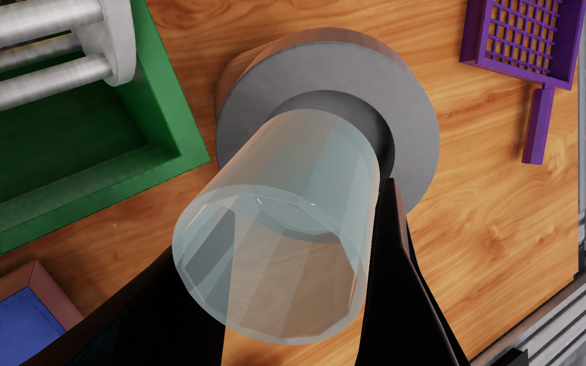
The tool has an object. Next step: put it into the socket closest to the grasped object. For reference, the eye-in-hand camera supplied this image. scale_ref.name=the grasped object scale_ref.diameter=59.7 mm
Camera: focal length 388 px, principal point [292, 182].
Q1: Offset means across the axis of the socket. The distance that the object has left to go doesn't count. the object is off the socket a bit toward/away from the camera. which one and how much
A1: away, 2 mm
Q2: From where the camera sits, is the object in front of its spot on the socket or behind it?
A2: behind
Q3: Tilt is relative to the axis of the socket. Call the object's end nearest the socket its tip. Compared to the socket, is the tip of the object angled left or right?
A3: Right.
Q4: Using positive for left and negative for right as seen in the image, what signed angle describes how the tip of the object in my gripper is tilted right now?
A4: -9°
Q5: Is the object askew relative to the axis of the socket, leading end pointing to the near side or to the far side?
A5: Far side
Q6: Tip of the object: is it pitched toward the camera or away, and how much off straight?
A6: Away, 2°
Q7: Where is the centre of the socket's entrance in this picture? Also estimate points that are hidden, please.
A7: [323, 157]
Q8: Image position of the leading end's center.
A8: [310, 174]
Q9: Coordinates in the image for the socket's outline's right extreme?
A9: [393, 164]
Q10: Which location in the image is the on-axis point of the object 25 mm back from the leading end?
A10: [296, 203]
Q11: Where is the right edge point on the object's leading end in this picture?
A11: [379, 186]
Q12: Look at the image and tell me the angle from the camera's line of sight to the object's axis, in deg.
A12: 29
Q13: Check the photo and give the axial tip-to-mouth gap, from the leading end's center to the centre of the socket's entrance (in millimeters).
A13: 13
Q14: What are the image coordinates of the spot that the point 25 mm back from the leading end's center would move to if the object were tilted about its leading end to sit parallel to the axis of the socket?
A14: [306, 207]
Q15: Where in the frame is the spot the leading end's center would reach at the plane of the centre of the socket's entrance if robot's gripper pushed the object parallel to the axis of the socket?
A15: [312, 161]
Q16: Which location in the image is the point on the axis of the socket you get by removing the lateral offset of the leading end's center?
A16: [322, 171]
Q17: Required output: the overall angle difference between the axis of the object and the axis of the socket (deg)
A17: 9
